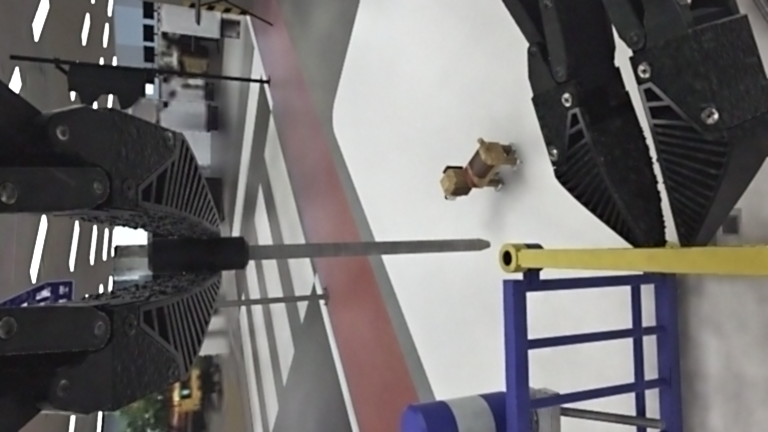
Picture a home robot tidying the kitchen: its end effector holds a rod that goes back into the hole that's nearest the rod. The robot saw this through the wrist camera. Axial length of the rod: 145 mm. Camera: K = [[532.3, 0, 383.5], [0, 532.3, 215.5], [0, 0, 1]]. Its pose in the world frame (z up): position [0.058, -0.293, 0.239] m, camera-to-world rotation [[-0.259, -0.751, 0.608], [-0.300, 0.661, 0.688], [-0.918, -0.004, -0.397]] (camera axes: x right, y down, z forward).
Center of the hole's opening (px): (507, 258)
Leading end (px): (488, 244)
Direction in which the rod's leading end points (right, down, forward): [0.92, -0.01, 0.39]
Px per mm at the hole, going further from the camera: 1.3
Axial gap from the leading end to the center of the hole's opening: 9.0 mm
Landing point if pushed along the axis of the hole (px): (504, 244)
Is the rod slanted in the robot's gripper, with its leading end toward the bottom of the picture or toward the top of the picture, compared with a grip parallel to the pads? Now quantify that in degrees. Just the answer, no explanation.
0°
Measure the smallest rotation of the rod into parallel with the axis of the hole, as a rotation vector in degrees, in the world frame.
[1, 0, 0]
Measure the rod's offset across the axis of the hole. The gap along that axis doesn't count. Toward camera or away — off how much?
1.4 mm away from the camera.
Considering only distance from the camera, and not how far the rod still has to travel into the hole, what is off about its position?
It is too far from the camera
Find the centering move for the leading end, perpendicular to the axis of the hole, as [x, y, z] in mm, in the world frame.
[-6.2, 2.9, 0.0]
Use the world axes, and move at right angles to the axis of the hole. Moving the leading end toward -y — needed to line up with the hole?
No
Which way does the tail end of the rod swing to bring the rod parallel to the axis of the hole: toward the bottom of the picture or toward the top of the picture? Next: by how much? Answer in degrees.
1° up
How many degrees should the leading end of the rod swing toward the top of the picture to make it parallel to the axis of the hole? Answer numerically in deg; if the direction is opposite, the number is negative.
-1
